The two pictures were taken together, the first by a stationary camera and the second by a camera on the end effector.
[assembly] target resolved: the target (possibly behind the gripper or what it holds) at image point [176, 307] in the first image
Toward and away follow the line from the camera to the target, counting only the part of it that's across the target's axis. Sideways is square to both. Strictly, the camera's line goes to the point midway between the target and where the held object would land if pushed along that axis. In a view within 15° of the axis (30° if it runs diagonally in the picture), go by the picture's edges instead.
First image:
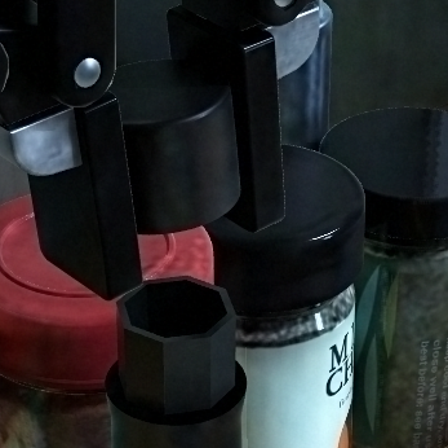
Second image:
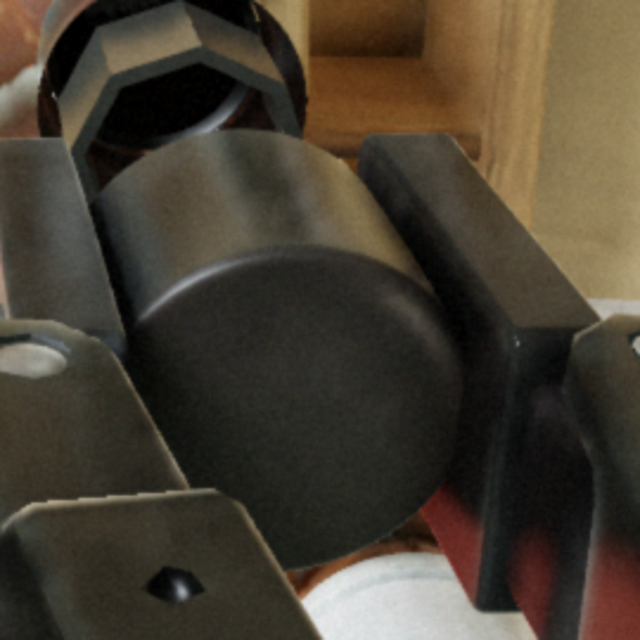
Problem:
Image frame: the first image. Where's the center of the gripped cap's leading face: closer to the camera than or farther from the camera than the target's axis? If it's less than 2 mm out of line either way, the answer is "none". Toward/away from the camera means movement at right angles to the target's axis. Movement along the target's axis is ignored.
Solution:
none

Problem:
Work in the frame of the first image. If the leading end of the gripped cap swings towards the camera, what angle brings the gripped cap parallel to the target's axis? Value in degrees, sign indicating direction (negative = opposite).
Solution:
-3

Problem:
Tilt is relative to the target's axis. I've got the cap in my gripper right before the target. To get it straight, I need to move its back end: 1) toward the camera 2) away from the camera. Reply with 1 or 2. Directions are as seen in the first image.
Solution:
1

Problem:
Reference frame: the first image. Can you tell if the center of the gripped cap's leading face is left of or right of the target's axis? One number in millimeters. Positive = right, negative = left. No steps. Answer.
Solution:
-1

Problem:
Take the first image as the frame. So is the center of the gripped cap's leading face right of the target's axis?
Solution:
No

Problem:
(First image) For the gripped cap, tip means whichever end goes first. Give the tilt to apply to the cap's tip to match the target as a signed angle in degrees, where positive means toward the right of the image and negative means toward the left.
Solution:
-7°

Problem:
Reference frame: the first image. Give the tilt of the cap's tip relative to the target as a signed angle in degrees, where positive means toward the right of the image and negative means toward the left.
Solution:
+7°
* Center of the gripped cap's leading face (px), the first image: [166, 197]
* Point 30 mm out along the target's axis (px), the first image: [174, 161]
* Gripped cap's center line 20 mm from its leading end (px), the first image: [149, 92]
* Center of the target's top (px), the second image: [188, 163]
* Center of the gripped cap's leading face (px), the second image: [226, 278]
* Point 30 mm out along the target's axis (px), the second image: [235, 296]
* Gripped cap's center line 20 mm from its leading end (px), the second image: [282, 419]
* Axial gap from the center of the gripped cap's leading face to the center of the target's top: 22 mm
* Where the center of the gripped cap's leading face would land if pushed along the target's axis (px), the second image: [192, 182]
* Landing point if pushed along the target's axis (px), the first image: [167, 304]

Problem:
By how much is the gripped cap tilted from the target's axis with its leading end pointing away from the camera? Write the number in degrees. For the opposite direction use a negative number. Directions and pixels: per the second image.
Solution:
-8

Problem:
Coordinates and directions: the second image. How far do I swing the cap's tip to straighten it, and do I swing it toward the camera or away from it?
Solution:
8°, away from the camera
